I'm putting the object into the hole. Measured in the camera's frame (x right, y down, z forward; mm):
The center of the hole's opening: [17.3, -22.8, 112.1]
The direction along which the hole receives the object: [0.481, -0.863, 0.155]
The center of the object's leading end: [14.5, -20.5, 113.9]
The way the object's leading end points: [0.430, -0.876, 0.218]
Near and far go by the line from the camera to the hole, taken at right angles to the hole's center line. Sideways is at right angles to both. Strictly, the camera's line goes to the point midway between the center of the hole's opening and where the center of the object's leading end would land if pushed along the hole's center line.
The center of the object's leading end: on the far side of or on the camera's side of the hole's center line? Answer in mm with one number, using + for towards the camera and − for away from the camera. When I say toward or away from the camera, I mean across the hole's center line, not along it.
-2.3
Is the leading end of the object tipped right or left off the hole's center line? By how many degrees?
Left, 3°
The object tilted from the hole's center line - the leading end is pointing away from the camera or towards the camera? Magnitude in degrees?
Away, 4°
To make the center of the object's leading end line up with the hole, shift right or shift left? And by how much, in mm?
Right, 1.4 mm
